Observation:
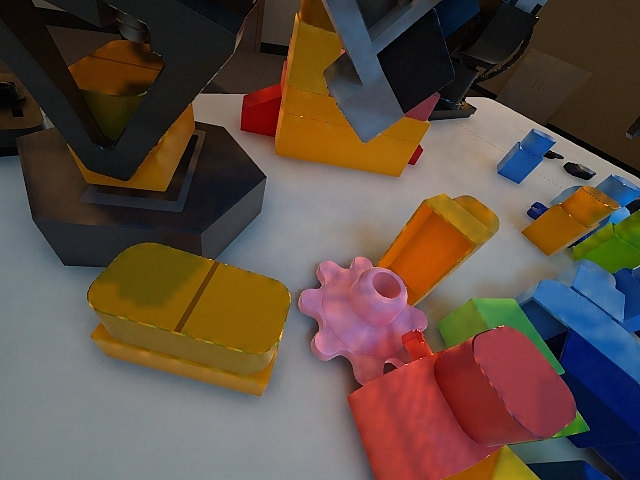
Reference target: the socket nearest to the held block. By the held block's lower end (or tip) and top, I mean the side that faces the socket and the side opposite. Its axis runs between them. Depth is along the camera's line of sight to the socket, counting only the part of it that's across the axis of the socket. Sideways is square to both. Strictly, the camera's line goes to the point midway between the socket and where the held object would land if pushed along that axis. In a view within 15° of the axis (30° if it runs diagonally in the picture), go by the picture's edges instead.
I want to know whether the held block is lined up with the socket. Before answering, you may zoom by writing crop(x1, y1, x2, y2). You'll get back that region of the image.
crop(30, 0, 270, 240)
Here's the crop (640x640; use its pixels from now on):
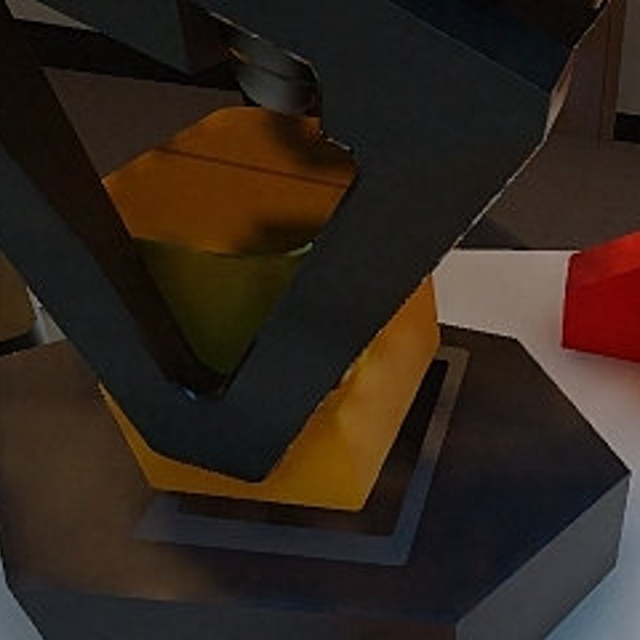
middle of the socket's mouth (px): (336, 423)
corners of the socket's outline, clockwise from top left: (293, 332), (450, 361), (391, 538), (173, 513)
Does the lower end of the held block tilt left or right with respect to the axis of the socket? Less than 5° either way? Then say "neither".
neither
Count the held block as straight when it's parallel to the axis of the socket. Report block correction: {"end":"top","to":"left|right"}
{"end":"top","to":"right"}
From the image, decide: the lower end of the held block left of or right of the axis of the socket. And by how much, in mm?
left, 2 mm
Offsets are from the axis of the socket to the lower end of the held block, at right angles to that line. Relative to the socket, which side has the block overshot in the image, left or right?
Left
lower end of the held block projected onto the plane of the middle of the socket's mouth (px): (324, 420)
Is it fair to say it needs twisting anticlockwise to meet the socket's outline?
Yes
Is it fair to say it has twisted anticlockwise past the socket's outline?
No
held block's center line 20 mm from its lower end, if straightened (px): (300, 298)
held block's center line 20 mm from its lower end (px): (293, 297)
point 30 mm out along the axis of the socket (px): (308, 268)
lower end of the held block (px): (321, 401)
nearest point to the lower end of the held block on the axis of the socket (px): (333, 404)
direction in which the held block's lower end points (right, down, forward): [-0.23, 0.65, 0.72]
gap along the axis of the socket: 4 mm
